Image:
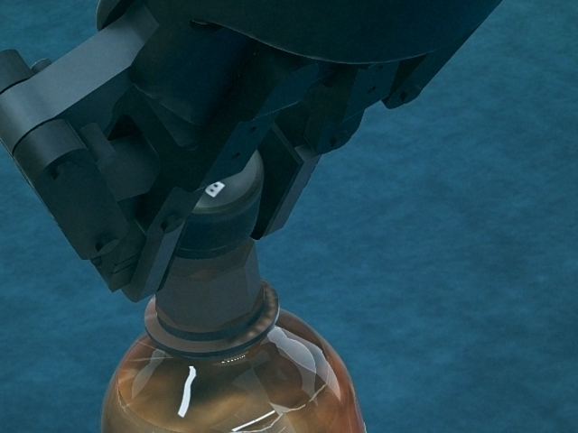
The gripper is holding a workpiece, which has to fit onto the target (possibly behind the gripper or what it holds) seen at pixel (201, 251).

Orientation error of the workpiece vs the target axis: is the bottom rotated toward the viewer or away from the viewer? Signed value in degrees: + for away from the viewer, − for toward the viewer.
18.9
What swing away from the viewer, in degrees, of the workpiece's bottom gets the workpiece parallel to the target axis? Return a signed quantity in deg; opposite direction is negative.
-18.9
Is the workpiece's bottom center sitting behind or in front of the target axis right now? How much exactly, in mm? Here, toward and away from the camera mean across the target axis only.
0 mm
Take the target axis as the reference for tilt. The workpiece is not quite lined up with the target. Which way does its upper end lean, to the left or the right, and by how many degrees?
To the right, 12.3°
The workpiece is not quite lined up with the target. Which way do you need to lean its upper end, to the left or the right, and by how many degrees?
To the left, 12.3°
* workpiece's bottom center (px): [191, 207]
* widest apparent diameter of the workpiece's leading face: 132 px
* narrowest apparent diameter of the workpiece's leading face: 102 px
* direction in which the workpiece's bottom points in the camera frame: [-0.15, 0.61, 0.78]
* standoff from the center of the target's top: 13 mm
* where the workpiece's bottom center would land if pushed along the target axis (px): [199, 252]
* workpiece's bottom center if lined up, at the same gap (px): [194, 207]
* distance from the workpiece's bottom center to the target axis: 1 mm
